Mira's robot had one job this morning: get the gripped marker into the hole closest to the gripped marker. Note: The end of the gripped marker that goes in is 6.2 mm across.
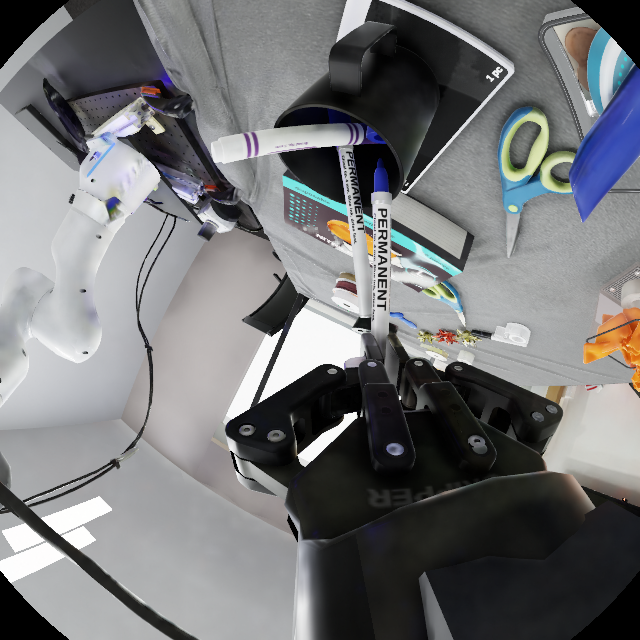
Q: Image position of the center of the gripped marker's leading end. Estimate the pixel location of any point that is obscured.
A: [380, 158]
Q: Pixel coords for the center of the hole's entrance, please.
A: [381, 138]
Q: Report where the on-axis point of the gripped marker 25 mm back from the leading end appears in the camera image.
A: [381, 197]
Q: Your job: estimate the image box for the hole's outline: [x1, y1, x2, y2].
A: [374, 135, 389, 141]
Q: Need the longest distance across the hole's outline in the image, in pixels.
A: 16
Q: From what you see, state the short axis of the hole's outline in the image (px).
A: 6
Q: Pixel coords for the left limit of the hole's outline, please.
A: [374, 137]
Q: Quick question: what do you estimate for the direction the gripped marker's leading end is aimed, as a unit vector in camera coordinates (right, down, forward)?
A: [0.00, -0.98, -0.19]
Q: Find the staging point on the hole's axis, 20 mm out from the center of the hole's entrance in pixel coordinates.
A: [380, 167]
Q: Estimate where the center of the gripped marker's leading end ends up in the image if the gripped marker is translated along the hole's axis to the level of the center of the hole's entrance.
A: [381, 136]
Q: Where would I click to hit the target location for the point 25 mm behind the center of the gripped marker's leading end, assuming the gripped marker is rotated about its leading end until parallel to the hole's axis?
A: [377, 197]
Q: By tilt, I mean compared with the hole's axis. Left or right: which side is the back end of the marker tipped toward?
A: Right
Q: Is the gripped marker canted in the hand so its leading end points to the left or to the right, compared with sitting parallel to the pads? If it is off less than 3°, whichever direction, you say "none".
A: none
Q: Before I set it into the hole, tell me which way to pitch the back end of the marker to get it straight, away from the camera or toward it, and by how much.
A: Away from the camera by 2°
